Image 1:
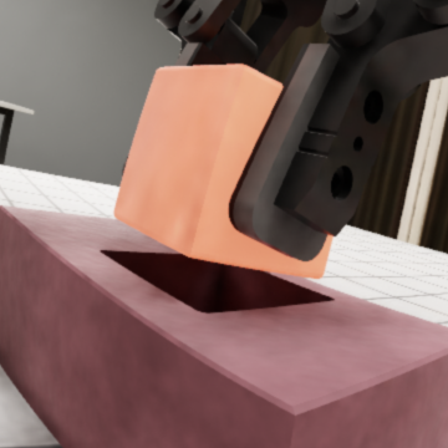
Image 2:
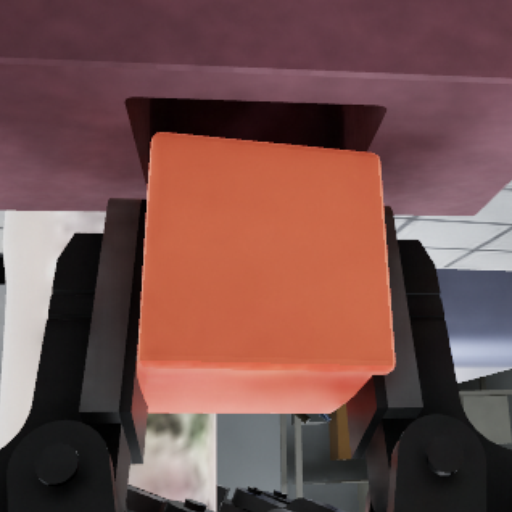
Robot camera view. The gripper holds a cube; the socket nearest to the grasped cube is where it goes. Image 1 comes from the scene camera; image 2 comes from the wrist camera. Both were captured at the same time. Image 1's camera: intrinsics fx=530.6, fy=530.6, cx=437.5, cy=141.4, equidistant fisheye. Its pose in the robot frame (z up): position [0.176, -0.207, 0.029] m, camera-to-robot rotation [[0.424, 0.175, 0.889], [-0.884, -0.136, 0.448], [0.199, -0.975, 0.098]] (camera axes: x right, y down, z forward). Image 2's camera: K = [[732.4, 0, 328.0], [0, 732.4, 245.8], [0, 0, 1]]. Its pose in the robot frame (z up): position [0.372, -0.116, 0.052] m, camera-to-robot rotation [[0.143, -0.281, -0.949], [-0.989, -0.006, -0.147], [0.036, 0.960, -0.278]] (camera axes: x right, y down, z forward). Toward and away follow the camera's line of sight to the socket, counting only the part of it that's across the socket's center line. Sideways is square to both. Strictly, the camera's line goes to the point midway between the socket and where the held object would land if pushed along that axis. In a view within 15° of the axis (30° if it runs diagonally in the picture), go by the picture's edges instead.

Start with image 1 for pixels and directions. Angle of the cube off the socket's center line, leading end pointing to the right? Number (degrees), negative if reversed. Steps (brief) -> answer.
Leading end at (213, 250)
30 mm back along its center line: (250, 116)
If it were straight, that would be at (241, 112)
The difference has a component of 10.0 px to the right
At about 4.56 px/mm, that's 10.0 / 4.56 = 2.2 mm
Its back end leans asin(2.2 / 30) = 4° that way, so its leading end points to the left
Final answer: -4

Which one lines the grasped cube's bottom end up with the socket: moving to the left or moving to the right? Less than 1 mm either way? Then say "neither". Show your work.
Leading end at (213, 250), socket at (215, 277)
Gap along the axis ≈ 6.2 mm
Pushed straight in, it lands at (209, 277)
Its miss has a component of 6.6 px to the left
Scale that way ≈ 4.55 px/mm
Offset = 6.6 / 4.55 = 1.5 mm
Final answer: right

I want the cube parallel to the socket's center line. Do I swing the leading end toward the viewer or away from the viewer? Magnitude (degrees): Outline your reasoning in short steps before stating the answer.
If it were straight, the cube would be seen about 79° from end-on
It's seen about 84° from end-on
Its back end leans 84 - 79 = 5° away from the viewer, so its leading end points toward the viewer
Final answer: 5° away

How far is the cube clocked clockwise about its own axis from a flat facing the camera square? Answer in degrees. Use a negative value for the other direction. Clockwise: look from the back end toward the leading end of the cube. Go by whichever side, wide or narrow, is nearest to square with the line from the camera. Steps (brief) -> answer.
Across its leading end, its midline runs from (142, 234) to (273, 261)
Square to the camera, that would run from (135, 226) to (292, 271)
So it's rolled about 36° anticlockwise
Final answer: -36

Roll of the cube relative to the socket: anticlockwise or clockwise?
clockwise
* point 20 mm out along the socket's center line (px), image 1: (231, 188)
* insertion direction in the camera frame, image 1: [-0.20, 0.98, -0.10]
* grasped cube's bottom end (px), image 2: (252, 191)
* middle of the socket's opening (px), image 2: (253, 154)
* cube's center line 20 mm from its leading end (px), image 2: (252, 302)
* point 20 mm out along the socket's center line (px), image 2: (254, 266)
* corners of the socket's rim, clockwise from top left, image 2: (123, 96), (389, 105), (346, 195), (148, 192)
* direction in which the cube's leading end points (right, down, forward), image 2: [-0.04, -0.92, 0.38]
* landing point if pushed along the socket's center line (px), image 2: (252, 158)
